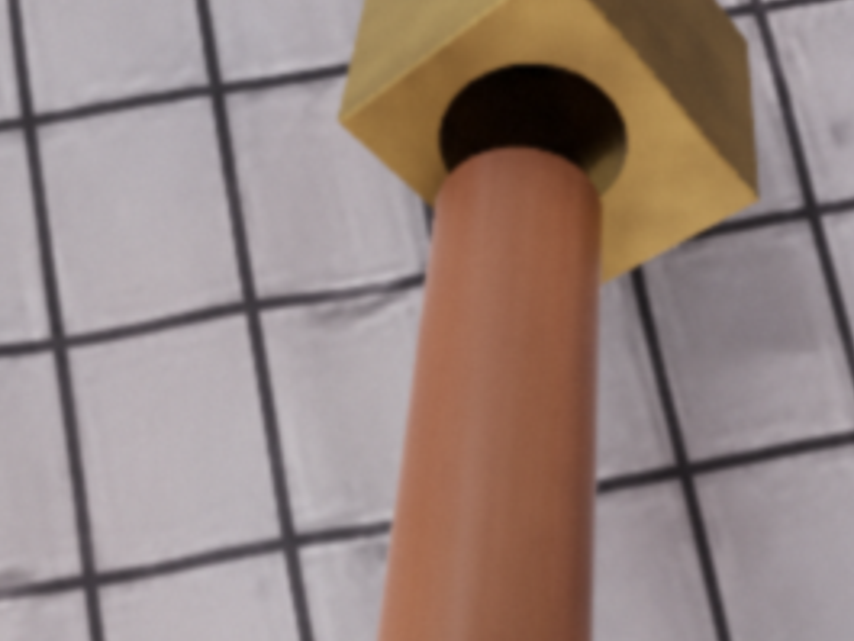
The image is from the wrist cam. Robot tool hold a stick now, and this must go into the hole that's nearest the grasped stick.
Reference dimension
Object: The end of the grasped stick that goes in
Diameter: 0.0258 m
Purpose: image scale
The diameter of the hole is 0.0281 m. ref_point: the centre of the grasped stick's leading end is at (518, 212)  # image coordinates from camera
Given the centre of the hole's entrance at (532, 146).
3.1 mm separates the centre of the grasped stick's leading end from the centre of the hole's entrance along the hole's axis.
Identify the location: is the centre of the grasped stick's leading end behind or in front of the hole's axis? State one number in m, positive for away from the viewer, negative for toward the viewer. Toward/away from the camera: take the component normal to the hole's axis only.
0.0102

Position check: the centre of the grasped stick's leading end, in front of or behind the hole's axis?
behind

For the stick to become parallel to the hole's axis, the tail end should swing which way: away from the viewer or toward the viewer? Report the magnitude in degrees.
0°

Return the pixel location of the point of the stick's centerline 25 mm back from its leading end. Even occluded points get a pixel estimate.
(509, 332)

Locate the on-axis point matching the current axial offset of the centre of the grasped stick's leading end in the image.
(531, 160)

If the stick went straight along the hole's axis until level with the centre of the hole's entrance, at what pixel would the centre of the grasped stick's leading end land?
(520, 198)
